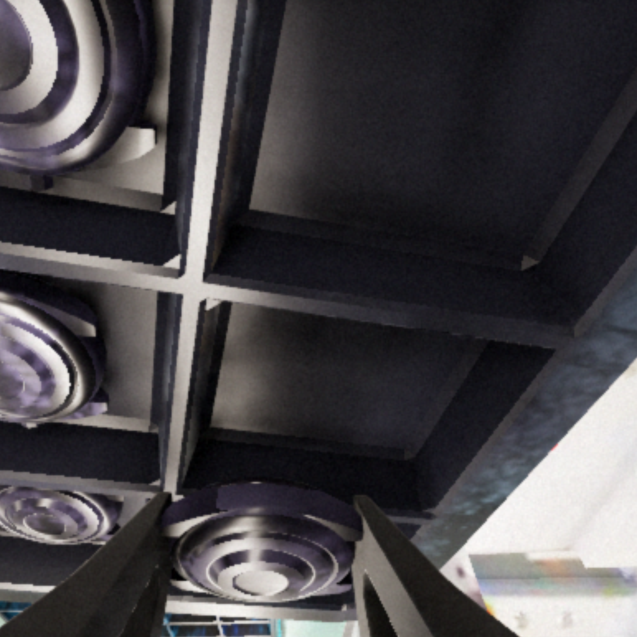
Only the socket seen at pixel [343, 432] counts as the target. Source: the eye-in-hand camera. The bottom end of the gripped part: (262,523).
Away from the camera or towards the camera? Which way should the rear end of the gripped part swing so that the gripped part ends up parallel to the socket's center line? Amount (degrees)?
0°
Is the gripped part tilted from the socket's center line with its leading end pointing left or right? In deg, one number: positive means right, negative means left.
+1
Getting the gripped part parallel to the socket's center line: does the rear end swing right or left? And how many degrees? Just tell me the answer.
right, 1°
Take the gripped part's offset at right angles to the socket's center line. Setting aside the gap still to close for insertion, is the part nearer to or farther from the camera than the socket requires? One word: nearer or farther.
farther
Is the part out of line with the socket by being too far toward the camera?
No
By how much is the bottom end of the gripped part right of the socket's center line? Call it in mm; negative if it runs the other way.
-20
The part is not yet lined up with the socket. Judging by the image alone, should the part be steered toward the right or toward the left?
Toward the right
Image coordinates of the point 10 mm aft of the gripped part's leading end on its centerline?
(261,569)
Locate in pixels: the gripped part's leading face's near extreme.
(251,472)
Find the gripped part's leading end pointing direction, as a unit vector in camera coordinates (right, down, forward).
[0.02, -0.62, 0.78]
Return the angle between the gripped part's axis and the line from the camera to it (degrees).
62°
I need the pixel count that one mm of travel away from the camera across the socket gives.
2.9
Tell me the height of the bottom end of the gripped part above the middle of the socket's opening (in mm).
10 mm
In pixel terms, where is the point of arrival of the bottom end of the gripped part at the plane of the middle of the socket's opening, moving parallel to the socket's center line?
(261,484)
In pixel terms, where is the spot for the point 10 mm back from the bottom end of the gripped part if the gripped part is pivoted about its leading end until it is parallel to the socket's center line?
(262,569)
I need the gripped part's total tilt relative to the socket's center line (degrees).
1°
